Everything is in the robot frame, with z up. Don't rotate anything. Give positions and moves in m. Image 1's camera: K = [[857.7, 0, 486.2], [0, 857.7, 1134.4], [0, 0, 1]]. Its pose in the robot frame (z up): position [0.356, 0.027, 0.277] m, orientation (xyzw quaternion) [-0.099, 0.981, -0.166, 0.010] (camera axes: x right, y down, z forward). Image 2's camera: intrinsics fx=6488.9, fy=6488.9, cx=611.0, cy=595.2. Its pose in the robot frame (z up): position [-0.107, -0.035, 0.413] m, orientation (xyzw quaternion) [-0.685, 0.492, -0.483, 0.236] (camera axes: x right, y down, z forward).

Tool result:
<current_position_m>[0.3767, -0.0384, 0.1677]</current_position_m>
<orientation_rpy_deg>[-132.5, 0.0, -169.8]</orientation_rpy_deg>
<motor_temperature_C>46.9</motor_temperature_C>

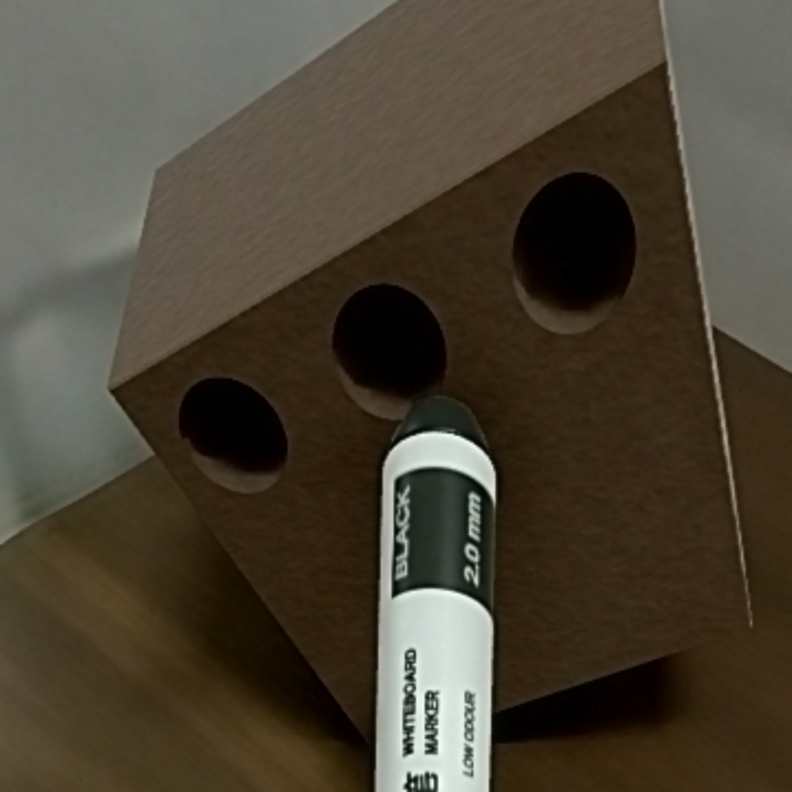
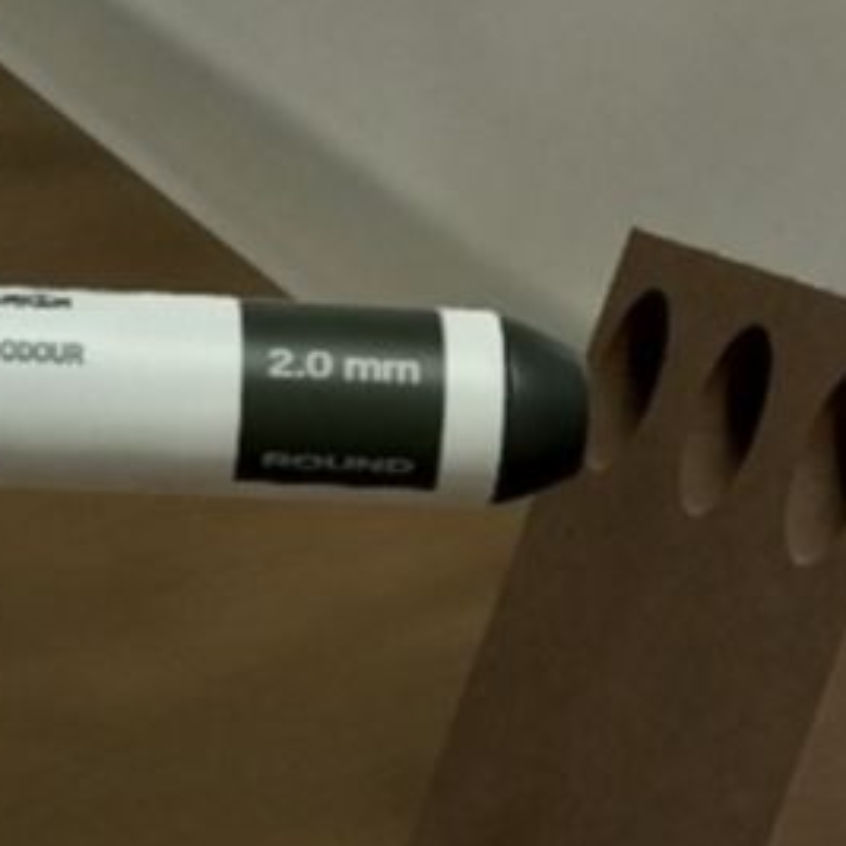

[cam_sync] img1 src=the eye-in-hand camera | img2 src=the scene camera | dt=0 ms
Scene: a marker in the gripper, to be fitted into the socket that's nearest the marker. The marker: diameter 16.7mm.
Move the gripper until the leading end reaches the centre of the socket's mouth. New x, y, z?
[0.3875, -0.0513, 0.1680]
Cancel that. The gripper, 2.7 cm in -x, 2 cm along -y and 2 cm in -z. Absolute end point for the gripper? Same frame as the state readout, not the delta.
[0.3497, -0.0584, 0.1477]
